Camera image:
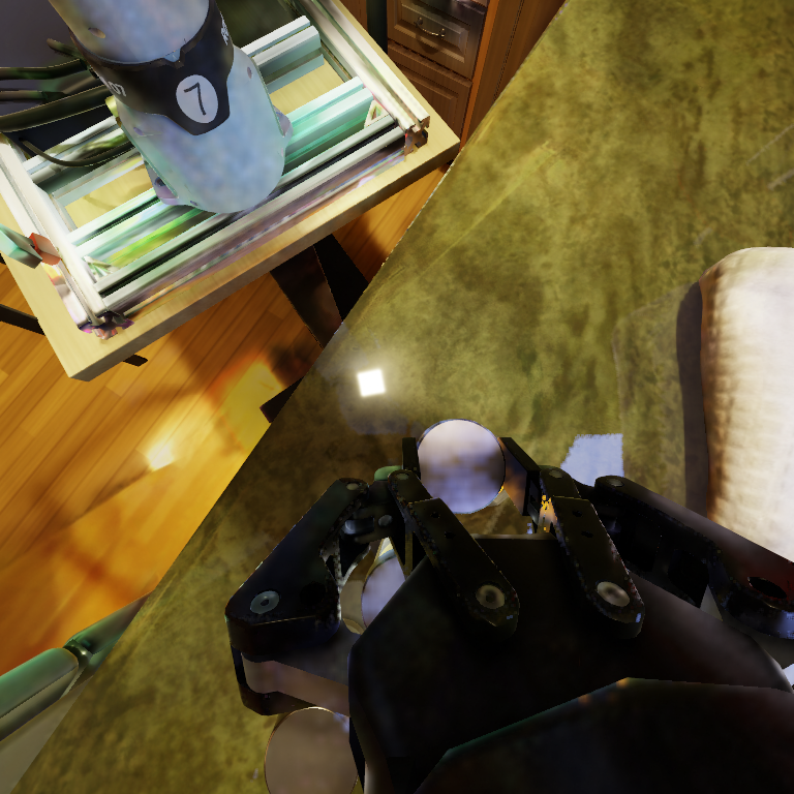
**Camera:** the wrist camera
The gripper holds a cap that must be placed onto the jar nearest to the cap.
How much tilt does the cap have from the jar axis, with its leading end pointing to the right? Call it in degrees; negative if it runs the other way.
+3

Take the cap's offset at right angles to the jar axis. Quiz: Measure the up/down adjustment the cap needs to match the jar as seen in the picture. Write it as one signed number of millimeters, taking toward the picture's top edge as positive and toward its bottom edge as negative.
-3 mm

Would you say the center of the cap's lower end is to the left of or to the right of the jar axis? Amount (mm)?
Left, 15 mm

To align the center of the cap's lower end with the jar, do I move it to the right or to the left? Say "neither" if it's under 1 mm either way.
Right
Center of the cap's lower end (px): x=455, y=463
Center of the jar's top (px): x=482, y=468
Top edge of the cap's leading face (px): x=454, y=419
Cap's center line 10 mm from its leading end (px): x=458, y=463
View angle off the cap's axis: 8 degrees
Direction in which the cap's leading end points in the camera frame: [0.05, 0.18, 0.98]
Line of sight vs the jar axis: 15 degrees
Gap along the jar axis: 3 mm
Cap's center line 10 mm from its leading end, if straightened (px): x=459, y=463
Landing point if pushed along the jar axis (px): x=454, y=462
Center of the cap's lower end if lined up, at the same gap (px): x=484, y=468
